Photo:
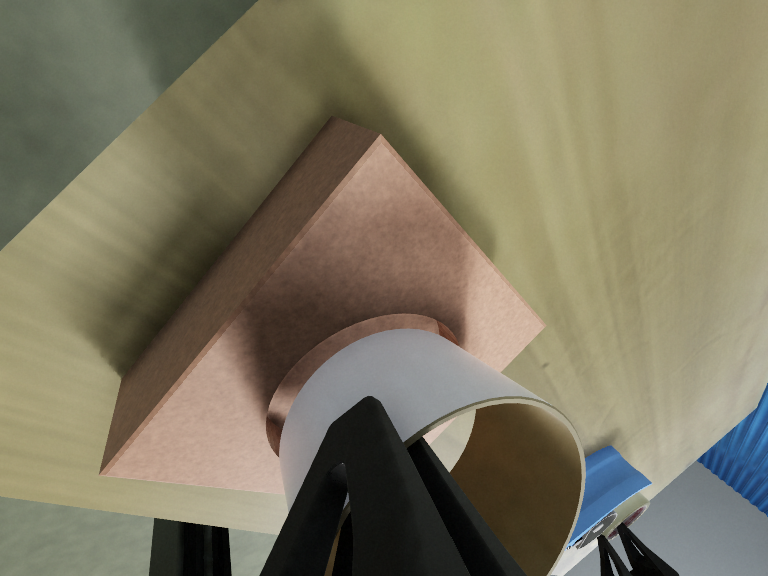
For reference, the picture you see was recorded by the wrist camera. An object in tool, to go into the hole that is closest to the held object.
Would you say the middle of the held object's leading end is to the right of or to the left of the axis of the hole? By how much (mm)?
right, 0.2 mm
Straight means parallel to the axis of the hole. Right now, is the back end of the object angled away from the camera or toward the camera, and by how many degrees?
Toward the camera, 17 degrees
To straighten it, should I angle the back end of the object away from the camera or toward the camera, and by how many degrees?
Away from the camera, 17 degrees
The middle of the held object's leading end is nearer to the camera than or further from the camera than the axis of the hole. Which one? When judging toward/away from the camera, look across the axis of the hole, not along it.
further
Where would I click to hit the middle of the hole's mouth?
(374, 400)
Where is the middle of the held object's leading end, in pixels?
(391, 431)
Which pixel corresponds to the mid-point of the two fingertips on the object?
(369, 419)
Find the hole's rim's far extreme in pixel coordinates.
(399, 447)
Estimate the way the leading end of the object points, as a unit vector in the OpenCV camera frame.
[-0.39, -0.22, 0.89]
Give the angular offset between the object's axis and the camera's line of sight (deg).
43°
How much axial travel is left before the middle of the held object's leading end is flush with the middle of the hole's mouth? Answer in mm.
12.7 mm
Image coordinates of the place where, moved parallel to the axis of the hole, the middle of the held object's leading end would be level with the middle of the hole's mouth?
(377, 405)
